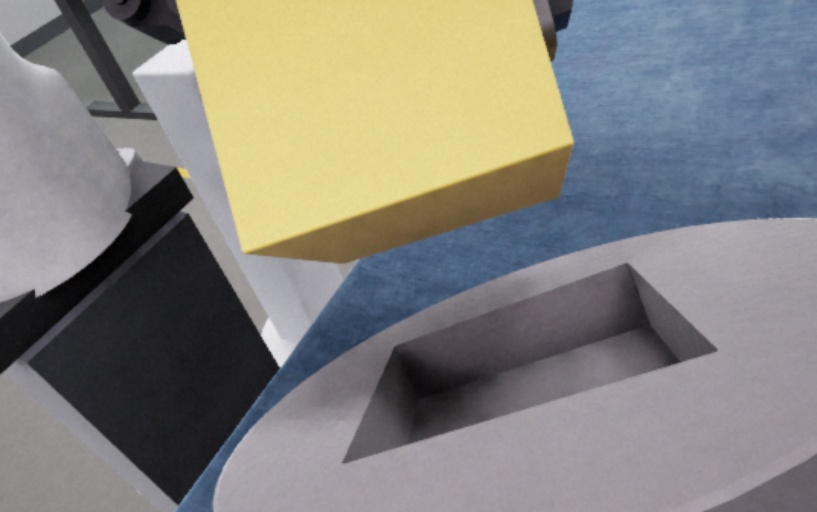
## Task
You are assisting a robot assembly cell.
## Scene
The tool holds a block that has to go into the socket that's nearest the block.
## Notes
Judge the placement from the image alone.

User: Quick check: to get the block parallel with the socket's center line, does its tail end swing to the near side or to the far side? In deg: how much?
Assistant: 14 degrees to the near side
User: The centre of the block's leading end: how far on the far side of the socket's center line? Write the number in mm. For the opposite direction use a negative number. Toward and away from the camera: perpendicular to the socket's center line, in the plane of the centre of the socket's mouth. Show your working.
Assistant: Leading end at (425, 221), socket at (507, 347)
Gap along the axis ≈ 33.6 mm
Pushed straight in, it lands at (475, 339)
Its miss has a component of 18.7 px to the far side
Scale that way ≈ 1.26 px/mm
Offset = 18.7 / 1.26 = 14.8 mm
Final answer: 14.8
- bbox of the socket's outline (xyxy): [341, 262, 719, 464]
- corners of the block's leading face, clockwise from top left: (241, 254), (574, 144), (560, 197), (342, 264)
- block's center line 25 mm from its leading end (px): (399, 127)
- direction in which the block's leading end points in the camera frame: [0.26, 0.96, -0.04]
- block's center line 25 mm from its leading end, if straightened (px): (386, 127)
